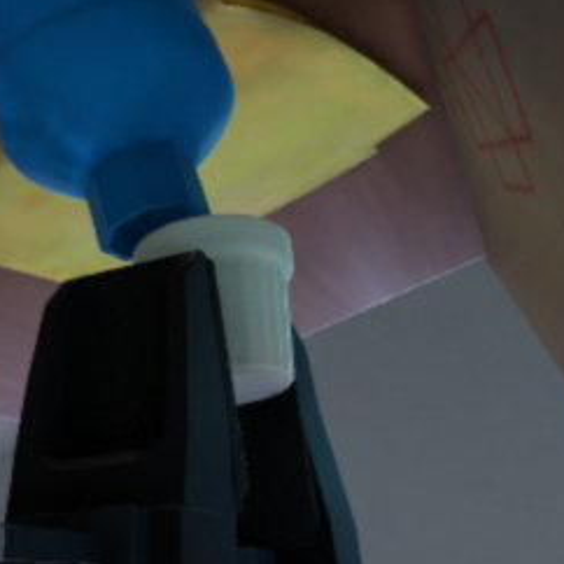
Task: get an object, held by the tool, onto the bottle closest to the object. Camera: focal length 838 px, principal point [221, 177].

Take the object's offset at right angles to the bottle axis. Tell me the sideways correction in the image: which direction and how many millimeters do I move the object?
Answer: Left, 8.2 mm
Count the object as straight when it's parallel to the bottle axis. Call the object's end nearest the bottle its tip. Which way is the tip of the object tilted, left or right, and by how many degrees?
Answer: Right, 11 degrees
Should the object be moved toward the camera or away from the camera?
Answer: away from the camera
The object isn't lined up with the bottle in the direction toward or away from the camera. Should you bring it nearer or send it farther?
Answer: Farther
